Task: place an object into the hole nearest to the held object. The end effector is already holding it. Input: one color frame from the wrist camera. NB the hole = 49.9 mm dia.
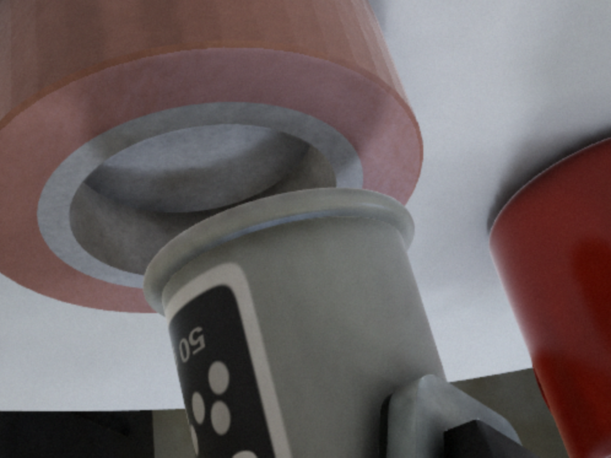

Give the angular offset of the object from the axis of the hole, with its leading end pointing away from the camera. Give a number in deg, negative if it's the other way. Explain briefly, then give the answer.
If it were straight, the object would be seen about 61° from end-on
It's seen about 67° from end-on
Its back end leans 67 - 61 = 6° away from the camera, so its leading end points toward the camera
Final answer: -6

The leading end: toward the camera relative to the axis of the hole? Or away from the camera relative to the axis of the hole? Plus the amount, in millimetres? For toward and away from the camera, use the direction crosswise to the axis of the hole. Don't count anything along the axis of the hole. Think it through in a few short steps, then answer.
Leading end at (278, 252), hole at (208, 212)
Gap along the axis ≈ 15.2 mm
Pushed straight in, it lands at (262, 181)
Its miss has a component of 19.5 px toward the camera
Scale that way ≈ 3.03 px/mm
Offset = 19.5 / 3.03 = 6.4 mm
Final answer: 6.4 mm toward

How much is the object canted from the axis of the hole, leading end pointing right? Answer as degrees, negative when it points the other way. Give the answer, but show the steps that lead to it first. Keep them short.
Leading end at (278, 252)
30 mm back along its center line: (324, 426)
If it were straight, that would be at (318, 423)
The difference has a component of 7.0 px right
At about 6.58 px/mm, that's 7.0 / 6.58 = 1.1 mm
Its back end leans asin(1.1 / 30) = 2° that way, so its leading end points left
Final answer: -2

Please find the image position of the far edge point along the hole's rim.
(224, 272)

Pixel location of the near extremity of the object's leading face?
(273, 189)

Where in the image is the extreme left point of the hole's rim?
(75, 238)

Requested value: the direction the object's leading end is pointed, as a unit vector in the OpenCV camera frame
[-0.26, -0.87, 0.41]

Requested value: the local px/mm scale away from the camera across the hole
2.9

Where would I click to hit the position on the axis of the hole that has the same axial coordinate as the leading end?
(220, 282)
